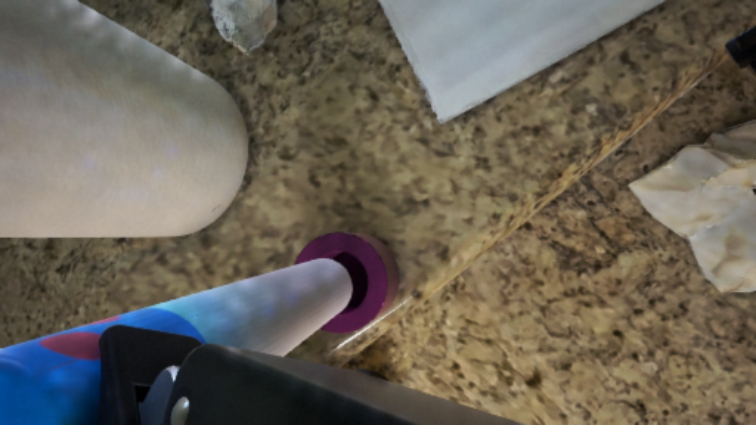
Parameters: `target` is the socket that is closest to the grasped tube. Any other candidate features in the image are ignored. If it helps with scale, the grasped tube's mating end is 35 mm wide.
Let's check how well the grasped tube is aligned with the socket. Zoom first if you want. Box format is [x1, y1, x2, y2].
[230, 220, 430, 420]
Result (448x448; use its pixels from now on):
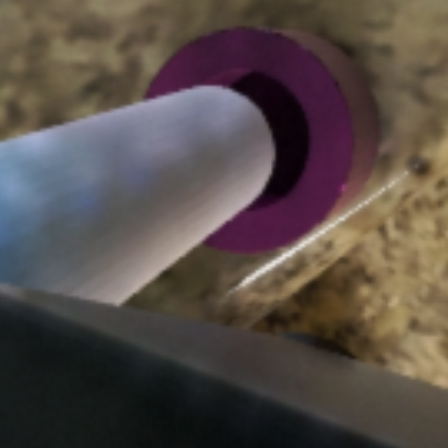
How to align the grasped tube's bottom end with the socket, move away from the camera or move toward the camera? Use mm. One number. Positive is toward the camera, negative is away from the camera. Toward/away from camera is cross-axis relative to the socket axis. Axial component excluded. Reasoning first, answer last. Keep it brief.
Leading end at [212, 149], socket at [242, 140]
Gap along the axis ≈ 26.0 mm
Pushed straight in, it lands at [241, 141]
Its miss has a component of 1.6 px away from the camera
Scale that way ≈ 3.35 px/mm
Offset = 1.6 / 3.35 = 0.5 mm
=> +0.5
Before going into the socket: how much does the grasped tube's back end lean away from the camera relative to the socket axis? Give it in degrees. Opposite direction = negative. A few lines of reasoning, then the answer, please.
Leading end at [212, 149]
50 mm back along its center line: [152, 183]
If it were straight, that would be at [140, 169]
The difference has a component of 8.6 px toward the camera
At about 4.25 px/mm, that's 8.6 / 4.25 = 2.0 mm
Its back end leans asin(2.0 / 50) = 2° that way, so its leading end points away from the camera
=> -2
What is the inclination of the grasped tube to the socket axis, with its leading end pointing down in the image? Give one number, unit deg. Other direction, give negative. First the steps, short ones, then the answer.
Leading end at [212, 149]
50 mm back along its center line: [152, 183]
If it were straight, that would be at [140, 169]
The difference has a component of 16.2 px down in the image
At about 4.52 px/mm, that's 16.2 / 4.52 = 3.6 mm
Its back end leans asin(3.6 / 50) = 4° that way, so its leading end points up in the image
=> -4
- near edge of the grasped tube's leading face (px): [273, 132]
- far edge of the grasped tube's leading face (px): [151, 166]
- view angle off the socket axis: 18°
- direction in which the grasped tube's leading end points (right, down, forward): [0.16, 0.00, 0.99]
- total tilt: 5°
